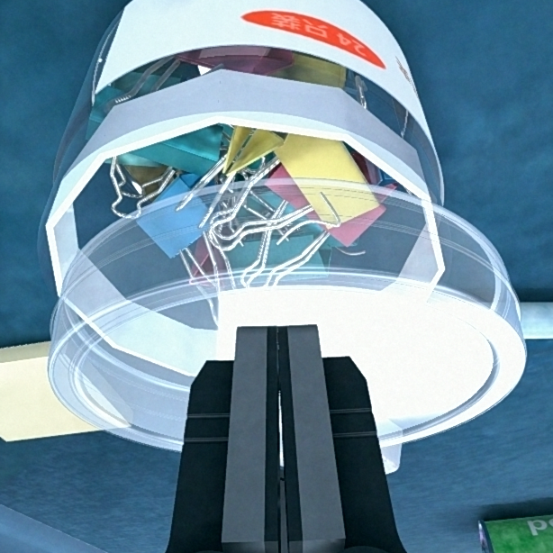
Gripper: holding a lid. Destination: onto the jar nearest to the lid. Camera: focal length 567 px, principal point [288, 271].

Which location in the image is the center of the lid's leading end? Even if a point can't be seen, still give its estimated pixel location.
[286, 321]
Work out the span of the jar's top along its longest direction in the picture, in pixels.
396 px
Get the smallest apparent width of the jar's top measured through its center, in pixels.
257 px
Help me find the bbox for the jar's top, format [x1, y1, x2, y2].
[45, 122, 440, 379]
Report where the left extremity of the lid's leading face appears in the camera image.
[71, 324]
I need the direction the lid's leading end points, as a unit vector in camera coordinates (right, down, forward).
[-0.03, -0.83, 0.55]
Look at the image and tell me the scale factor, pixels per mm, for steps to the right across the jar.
4.2
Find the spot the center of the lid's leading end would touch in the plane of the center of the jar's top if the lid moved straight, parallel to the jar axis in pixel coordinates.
[285, 297]
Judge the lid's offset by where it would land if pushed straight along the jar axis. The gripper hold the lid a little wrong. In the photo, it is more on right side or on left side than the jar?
Right side
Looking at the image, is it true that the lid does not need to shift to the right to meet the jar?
Yes
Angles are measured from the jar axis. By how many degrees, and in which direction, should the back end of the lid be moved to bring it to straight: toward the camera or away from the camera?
7.5°, toward the camera
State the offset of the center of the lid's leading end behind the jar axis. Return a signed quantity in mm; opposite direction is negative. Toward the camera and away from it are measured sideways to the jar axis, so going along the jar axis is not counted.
+5.6
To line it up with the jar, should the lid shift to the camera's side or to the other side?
the camera's side
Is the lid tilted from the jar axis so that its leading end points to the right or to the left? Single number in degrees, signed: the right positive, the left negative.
-0.4
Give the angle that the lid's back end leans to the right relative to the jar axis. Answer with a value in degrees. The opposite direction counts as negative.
+0.4
